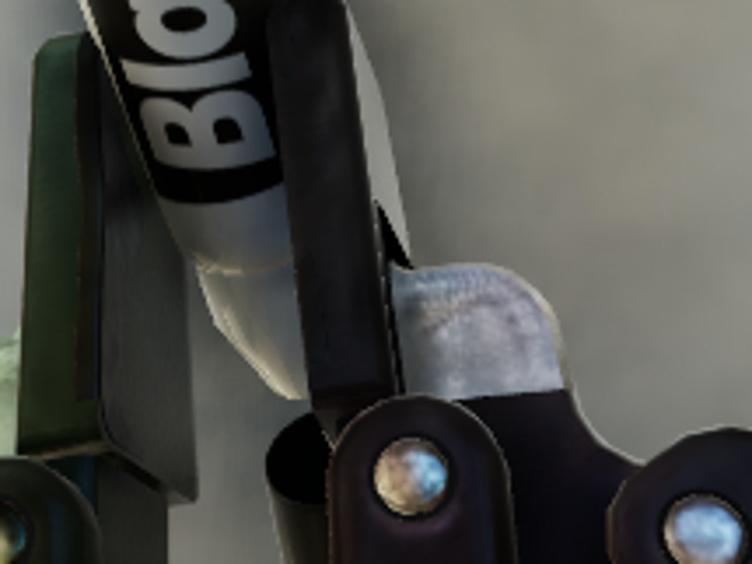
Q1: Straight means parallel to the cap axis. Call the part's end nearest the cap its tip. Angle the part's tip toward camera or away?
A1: toward

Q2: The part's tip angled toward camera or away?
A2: away

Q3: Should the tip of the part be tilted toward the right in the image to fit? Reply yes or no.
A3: no

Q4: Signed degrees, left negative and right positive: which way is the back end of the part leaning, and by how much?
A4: -1.6°

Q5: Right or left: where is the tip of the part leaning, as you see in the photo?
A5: right
